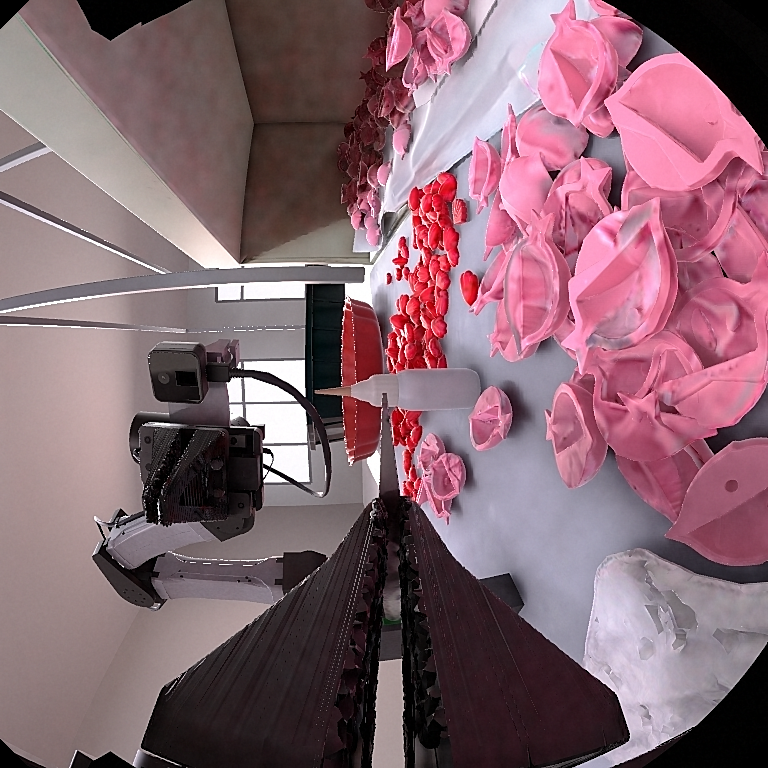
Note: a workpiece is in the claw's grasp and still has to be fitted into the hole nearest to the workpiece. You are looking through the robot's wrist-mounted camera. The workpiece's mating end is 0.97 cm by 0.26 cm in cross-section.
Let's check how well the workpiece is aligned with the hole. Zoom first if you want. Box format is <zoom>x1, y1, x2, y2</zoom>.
<zoom>350, 550, 450, 650</zoom>
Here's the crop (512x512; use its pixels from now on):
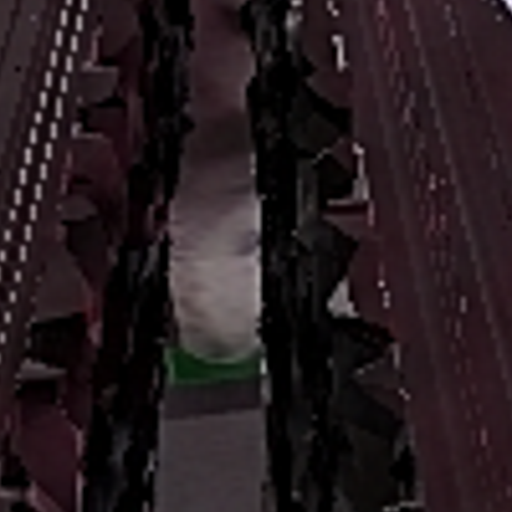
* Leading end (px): x=233, y=351
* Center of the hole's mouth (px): x=232, y=359
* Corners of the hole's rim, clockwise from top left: x=170, y=350, x=287, y=335, x=295, y=367, x=176, y=382
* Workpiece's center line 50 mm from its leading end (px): x=219, y=82
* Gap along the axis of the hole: 2 mm
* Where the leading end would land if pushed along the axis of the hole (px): x=231, y=359
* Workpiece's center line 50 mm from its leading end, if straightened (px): x=295, y=29
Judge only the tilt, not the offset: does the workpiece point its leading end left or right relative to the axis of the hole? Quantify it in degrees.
Right, 5 degrees
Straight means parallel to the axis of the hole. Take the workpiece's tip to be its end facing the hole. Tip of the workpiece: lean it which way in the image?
Left
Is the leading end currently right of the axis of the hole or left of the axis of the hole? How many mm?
0 mm
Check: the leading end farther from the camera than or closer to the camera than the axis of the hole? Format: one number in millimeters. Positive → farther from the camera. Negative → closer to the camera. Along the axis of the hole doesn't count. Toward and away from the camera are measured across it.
0
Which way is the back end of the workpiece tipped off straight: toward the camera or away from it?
The back end is tipped toward the camera.
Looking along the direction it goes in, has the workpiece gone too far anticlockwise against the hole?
No
